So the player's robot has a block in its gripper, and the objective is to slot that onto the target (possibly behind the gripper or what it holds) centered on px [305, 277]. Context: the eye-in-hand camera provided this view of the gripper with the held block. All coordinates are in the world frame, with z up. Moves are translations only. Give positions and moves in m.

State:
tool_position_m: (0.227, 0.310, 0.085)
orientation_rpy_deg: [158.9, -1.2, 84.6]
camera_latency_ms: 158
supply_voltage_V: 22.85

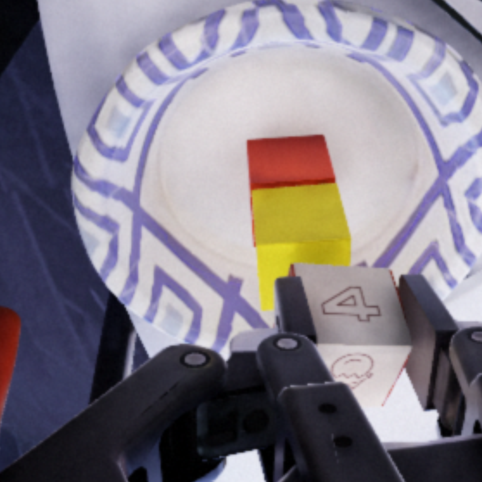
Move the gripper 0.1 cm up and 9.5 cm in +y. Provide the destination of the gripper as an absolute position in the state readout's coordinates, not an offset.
(0.227, 0.405, 0.086)
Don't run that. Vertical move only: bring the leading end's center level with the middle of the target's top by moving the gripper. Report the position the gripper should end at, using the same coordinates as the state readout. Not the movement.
(0.227, 0.310, 0.070)
